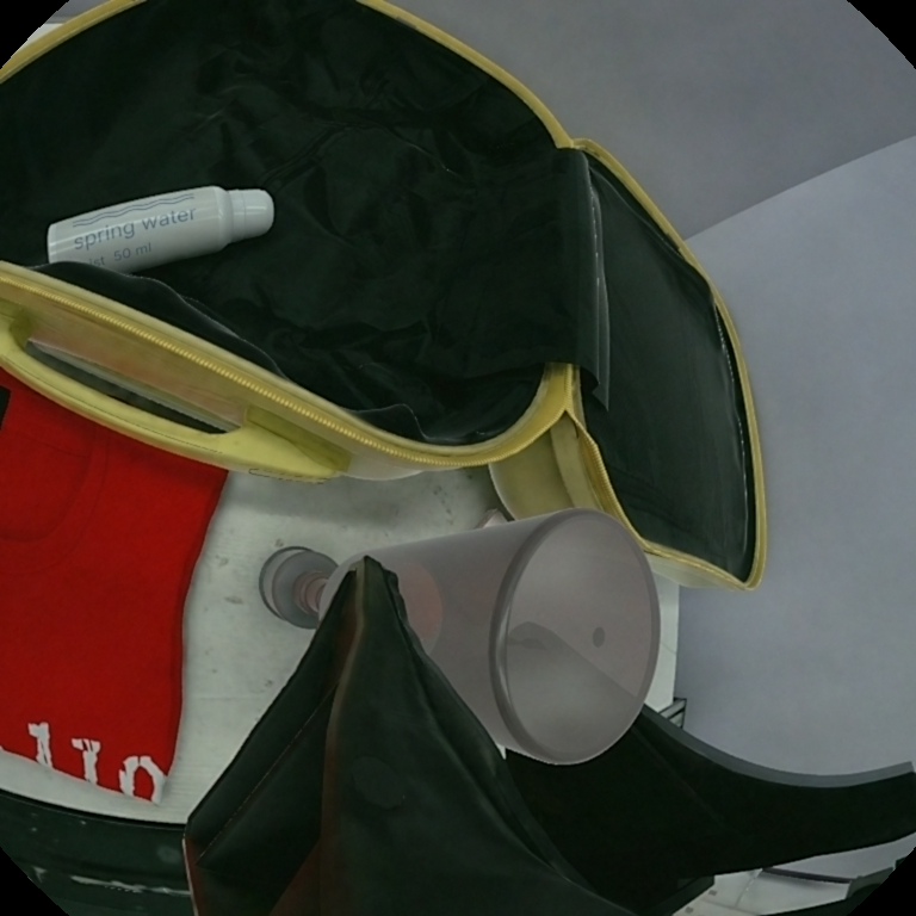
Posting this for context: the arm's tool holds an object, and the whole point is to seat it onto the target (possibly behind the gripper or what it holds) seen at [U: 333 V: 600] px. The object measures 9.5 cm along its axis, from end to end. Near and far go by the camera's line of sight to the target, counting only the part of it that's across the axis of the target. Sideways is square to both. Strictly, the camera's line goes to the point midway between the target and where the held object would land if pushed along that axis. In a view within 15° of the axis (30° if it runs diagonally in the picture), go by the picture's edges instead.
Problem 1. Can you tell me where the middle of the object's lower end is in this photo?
(384, 614)
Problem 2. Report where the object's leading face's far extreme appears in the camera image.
(439, 633)
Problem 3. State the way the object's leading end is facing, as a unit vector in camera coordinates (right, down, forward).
[-0.56, 0.26, 0.79]
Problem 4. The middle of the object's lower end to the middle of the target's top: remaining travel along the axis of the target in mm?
31.2 mm
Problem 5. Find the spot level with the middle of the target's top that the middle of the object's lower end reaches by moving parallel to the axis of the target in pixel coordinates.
(355, 604)
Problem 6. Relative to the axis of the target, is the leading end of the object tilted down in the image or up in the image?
Down
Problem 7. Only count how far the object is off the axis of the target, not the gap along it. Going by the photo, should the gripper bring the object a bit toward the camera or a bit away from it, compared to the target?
A bit toward the camera, 10.1 mm.
